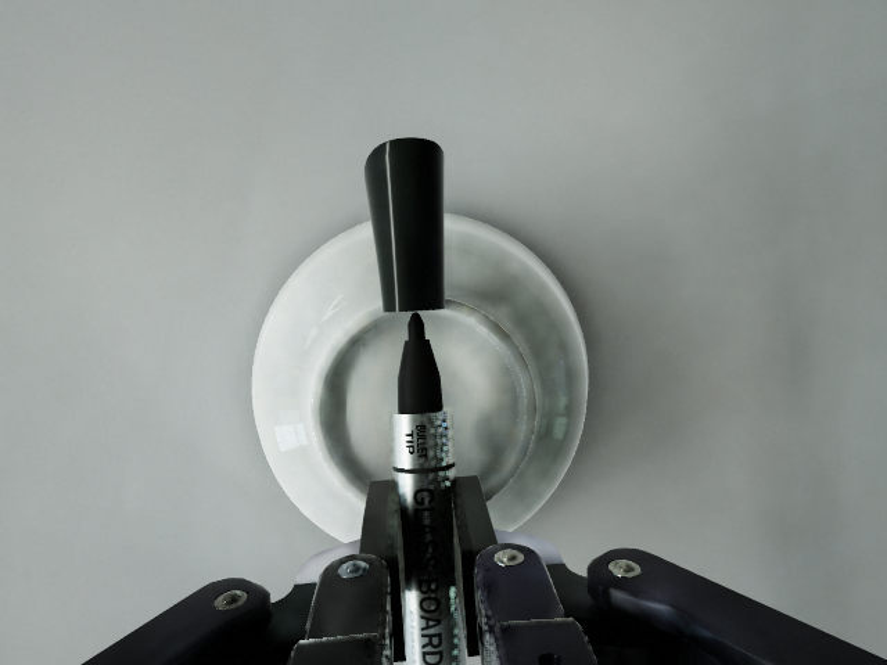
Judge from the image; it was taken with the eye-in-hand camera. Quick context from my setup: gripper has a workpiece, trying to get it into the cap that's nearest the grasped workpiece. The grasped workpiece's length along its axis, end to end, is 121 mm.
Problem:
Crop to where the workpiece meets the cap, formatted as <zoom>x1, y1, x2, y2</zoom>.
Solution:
<zoom>370, 290, 510, 430</zoom>
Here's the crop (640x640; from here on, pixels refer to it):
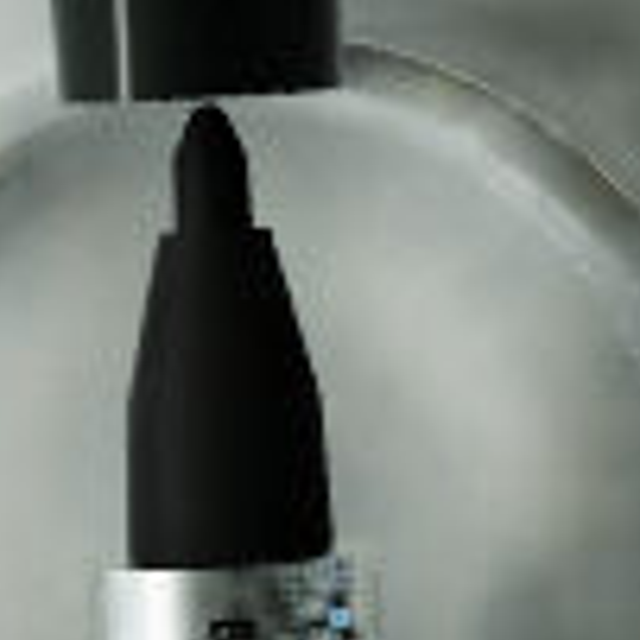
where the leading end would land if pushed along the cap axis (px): [206, 97]
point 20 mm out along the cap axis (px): [220, 465]
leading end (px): [207, 102]
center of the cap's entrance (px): [201, 97]
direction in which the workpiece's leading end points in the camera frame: [-0.06, -1.00, 0.03]
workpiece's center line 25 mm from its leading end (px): [232, 576]
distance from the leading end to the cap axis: 0.33 cm
